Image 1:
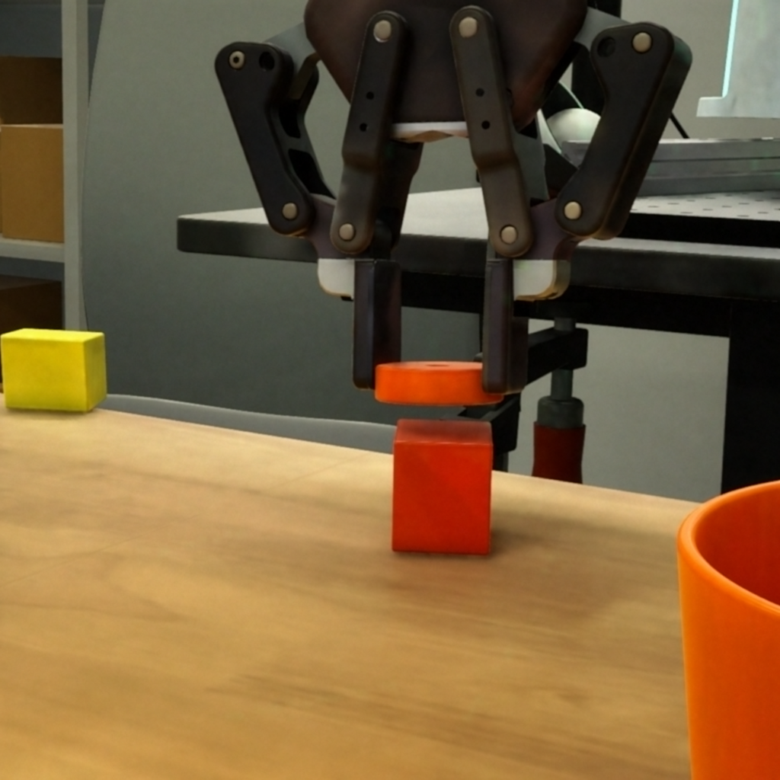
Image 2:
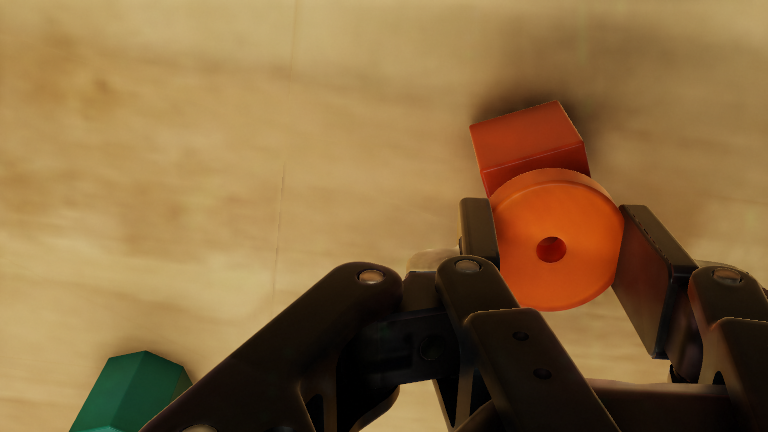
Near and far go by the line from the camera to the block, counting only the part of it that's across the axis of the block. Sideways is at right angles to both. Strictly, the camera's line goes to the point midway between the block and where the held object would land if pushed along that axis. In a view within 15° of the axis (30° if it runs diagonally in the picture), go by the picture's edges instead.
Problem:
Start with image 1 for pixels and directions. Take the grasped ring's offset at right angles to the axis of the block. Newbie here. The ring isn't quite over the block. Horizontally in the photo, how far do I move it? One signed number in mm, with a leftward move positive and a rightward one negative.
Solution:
-1.6 mm

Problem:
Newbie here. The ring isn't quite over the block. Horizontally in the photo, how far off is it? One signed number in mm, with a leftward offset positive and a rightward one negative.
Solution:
+1.6 mm

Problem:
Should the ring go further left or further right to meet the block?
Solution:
right

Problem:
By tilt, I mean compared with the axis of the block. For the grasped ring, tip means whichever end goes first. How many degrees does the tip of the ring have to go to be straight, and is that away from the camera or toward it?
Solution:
6.4°, away from the camera

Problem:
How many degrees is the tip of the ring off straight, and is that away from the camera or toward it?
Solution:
6.4°, toward the camera

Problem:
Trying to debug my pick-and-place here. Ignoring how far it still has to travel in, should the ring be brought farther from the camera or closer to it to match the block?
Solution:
Farther

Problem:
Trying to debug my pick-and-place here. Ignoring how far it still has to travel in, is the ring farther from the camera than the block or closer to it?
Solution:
Closer
